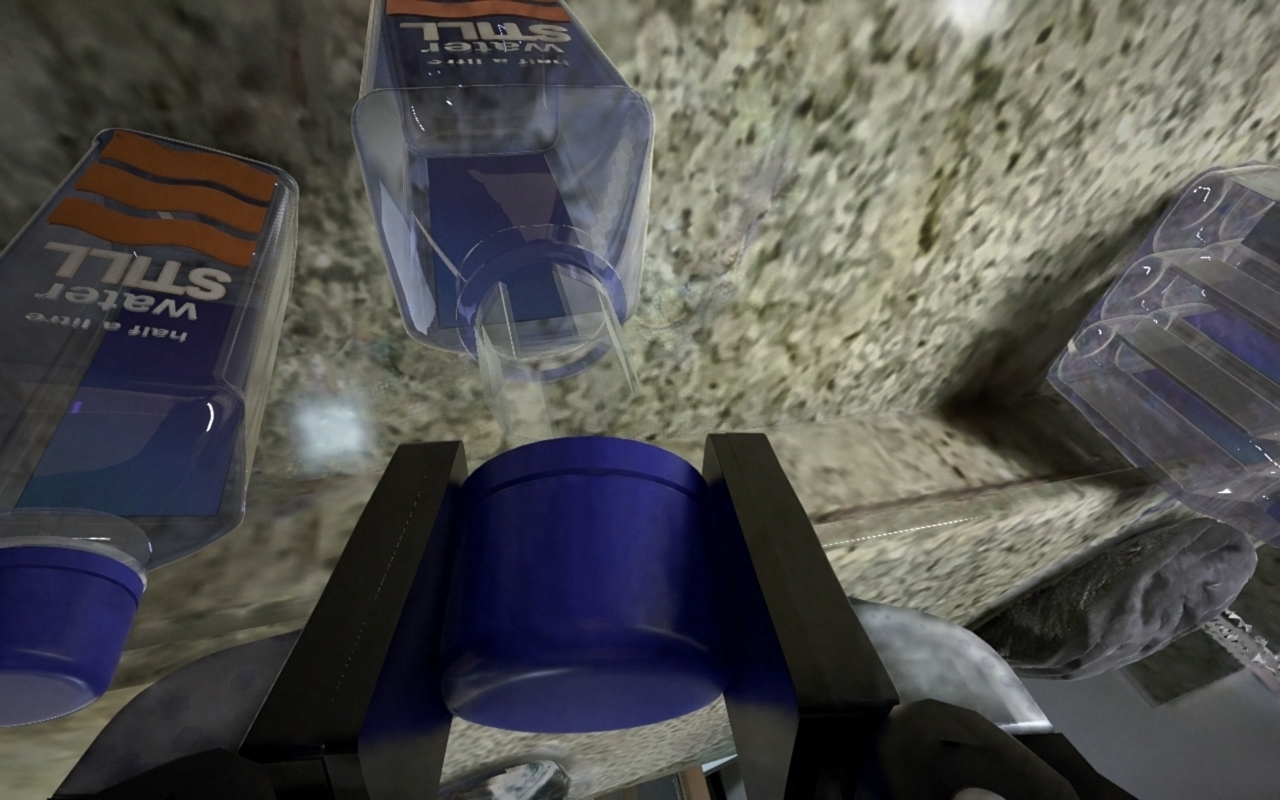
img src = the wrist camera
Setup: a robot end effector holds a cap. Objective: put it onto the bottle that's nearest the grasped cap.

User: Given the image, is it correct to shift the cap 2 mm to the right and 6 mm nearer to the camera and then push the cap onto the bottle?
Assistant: Not yet. That move goes the wrong way. Swing the cap's rear end 13° to the right, pivoting on its leading end. Shift the cap 2 mm to the right and 6 mm further from the camera. Then slide it straight on.

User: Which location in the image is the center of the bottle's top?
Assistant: [567, 397]

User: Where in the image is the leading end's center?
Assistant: [586, 511]

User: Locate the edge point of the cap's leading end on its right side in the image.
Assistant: [710, 499]

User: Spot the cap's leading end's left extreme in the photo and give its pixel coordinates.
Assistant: [462, 523]

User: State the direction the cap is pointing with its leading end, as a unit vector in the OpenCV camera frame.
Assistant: [-0.07, -0.76, 0.65]

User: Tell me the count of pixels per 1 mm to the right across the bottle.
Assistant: 6.1

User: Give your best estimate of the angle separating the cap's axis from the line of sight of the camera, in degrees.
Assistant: 60

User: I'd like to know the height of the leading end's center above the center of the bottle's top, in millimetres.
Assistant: 26

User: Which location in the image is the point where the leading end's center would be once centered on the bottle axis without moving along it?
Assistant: [604, 531]

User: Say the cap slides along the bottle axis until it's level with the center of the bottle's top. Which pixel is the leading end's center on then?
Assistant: [550, 373]
